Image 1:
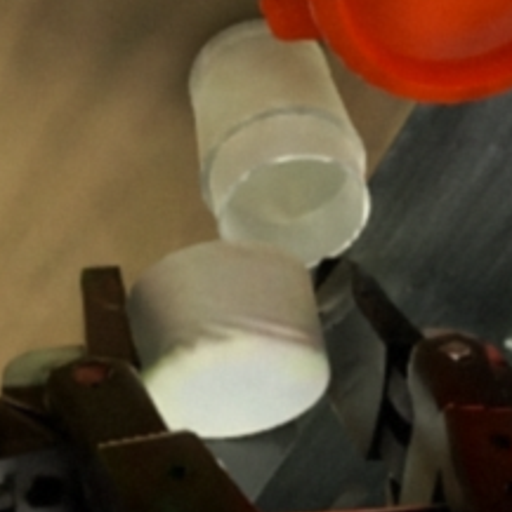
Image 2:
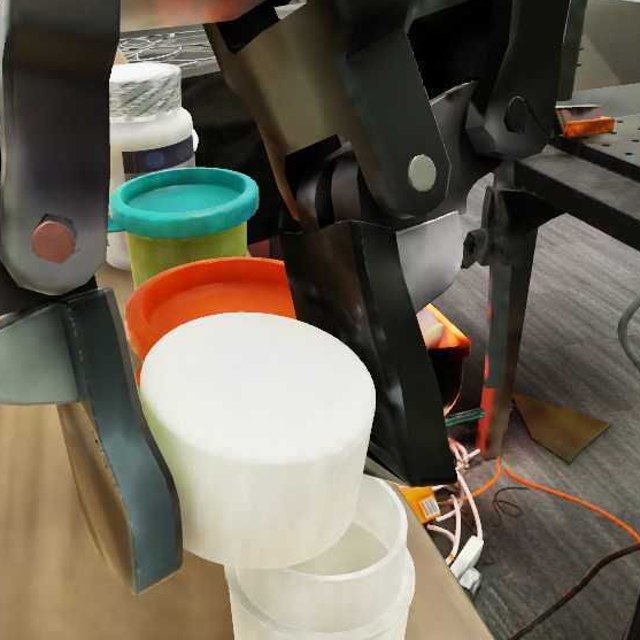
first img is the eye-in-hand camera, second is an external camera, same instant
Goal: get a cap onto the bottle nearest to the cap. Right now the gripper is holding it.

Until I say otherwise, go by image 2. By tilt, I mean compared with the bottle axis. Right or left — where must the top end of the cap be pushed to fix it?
It must be pushed to the left.

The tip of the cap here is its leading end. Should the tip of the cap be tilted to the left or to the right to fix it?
The tip should be tilted to the right.

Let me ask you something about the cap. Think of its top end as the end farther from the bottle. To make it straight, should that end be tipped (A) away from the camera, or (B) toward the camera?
A

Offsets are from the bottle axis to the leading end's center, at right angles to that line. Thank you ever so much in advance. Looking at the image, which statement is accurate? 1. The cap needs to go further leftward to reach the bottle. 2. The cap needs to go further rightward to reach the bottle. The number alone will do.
2

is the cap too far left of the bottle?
yes

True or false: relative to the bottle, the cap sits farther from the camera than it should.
False

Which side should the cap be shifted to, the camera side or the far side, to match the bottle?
The far side, 12 mm.

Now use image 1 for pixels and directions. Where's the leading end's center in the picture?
(219, 298)

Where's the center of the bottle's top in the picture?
(294, 216)

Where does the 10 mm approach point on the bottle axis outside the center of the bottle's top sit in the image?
(303, 253)

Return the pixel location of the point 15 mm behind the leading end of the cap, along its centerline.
(231, 370)

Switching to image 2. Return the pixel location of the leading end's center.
(246, 477)

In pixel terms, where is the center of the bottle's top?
(318, 511)

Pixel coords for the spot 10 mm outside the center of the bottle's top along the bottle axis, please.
(318, 467)

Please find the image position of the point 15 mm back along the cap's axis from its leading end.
(253, 401)

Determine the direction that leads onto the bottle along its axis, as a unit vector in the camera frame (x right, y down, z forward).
[0.09, 0.88, 0.47]

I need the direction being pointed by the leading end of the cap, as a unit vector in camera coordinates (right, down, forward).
[-0.02, 0.83, 0.55]

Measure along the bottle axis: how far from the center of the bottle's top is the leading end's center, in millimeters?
18 mm

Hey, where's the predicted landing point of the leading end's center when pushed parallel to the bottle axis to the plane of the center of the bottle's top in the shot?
(250, 561)

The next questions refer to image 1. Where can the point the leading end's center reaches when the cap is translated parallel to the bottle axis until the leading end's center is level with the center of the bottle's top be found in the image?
(210, 229)
